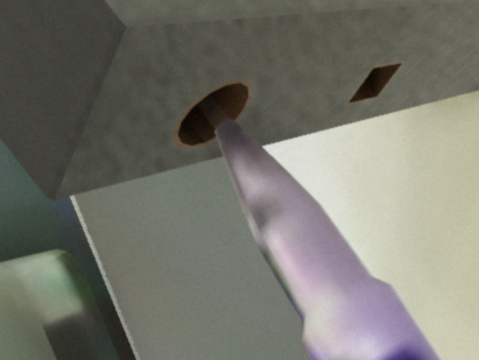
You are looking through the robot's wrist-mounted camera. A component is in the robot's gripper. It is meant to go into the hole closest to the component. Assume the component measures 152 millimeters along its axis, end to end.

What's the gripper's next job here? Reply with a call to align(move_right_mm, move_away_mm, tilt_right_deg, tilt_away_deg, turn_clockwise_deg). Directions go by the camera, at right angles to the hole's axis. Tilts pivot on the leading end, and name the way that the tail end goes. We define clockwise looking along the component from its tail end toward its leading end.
align(0.1, 0.2, 4, 5, 0)
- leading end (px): [224, 127]
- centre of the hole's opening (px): [215, 115]
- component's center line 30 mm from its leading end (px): [368, 342]
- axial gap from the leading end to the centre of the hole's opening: 1.8 mm
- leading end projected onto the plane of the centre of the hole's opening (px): [214, 114]
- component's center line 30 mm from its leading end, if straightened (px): [387, 332]
